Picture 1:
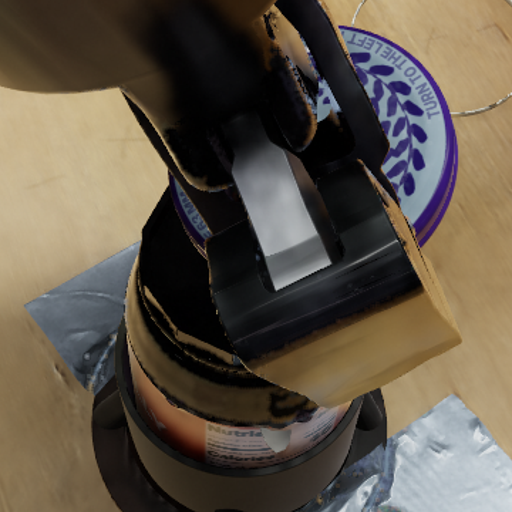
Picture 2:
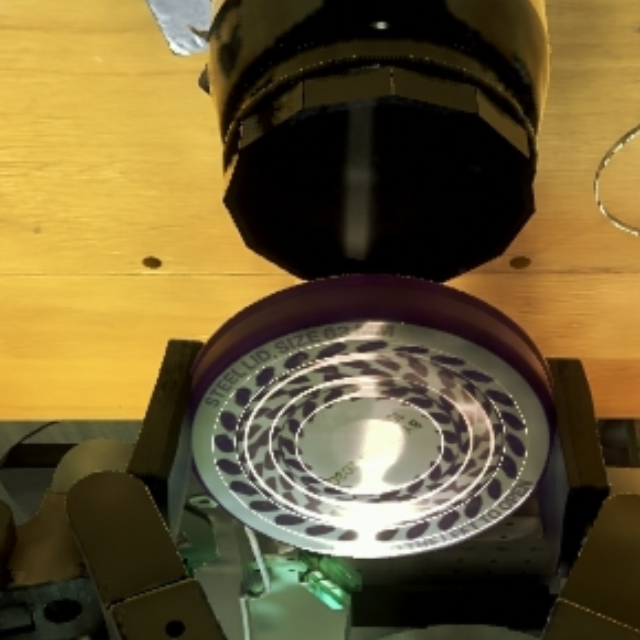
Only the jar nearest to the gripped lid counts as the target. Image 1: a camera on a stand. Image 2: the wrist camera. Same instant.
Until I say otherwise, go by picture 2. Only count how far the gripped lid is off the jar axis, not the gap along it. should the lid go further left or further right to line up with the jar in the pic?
further right
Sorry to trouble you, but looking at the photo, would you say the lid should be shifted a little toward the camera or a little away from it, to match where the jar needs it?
toward
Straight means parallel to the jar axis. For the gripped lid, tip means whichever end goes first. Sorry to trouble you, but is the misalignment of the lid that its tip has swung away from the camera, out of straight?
Yes
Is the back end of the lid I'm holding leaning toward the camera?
Yes.
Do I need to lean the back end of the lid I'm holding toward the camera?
No.
